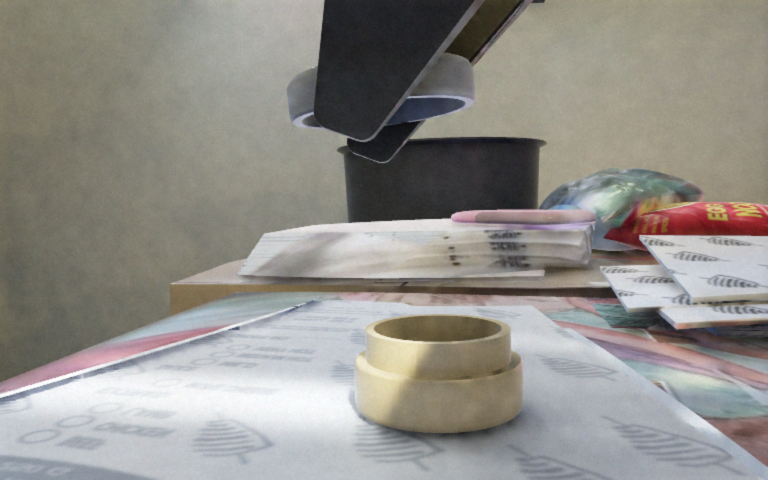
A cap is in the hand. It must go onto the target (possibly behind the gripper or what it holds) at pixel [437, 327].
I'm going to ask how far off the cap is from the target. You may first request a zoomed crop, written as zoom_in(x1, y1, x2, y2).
zoom_in(160, 30, 610, 480)
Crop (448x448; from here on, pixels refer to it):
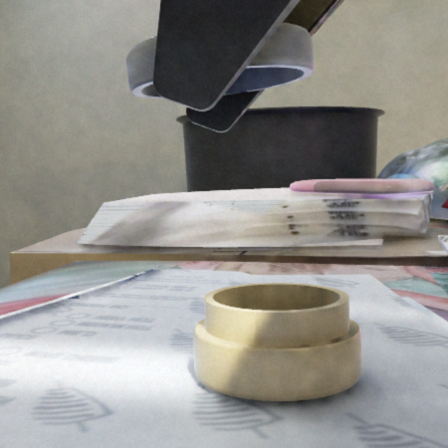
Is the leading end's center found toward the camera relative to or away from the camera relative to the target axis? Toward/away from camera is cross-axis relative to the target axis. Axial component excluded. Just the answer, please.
Toward
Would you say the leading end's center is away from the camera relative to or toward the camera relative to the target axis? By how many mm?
Toward, 10 mm
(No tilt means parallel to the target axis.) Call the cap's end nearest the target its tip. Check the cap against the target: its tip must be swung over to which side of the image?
Left
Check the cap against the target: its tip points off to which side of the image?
Right
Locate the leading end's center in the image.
(222, 83)
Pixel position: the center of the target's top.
(276, 295)
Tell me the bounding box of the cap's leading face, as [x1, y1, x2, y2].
[130, 64, 315, 99]
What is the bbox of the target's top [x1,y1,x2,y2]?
[204, 282, 349, 312]
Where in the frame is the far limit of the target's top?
(273, 282)
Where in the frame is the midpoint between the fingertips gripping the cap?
(198, 117)
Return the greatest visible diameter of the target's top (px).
145 px
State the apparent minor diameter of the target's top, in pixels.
30 px
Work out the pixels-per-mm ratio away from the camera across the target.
0.9
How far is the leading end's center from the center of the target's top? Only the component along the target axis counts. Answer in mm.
48 mm
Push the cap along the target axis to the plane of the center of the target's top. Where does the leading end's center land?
(227, 305)
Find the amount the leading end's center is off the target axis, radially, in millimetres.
15 mm
